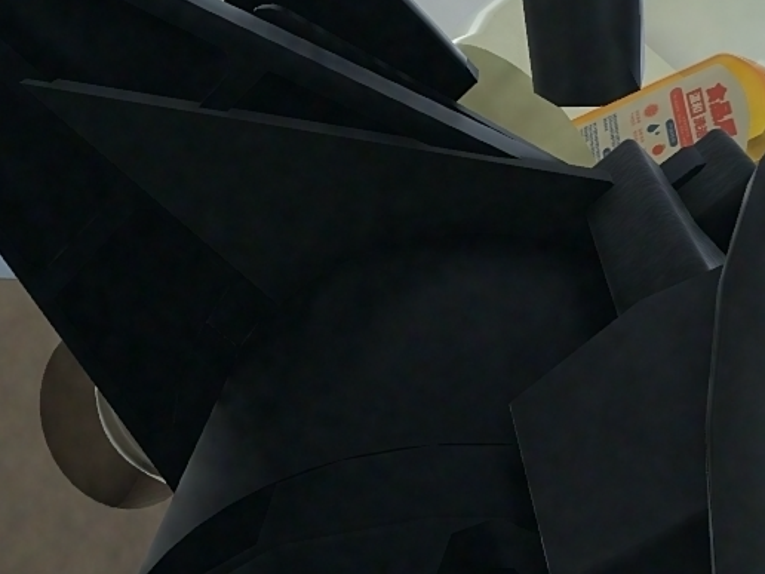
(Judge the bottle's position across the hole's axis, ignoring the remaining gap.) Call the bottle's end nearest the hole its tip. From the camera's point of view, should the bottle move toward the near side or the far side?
Toward the near side.
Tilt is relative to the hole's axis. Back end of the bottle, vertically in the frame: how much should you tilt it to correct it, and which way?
6.9°, down
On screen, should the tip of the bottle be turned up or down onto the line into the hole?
up
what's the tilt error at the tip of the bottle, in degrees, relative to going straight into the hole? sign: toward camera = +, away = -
-9.9°
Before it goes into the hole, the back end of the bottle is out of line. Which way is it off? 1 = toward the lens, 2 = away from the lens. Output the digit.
1
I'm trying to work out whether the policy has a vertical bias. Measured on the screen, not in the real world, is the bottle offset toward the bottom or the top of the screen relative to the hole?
Bottom
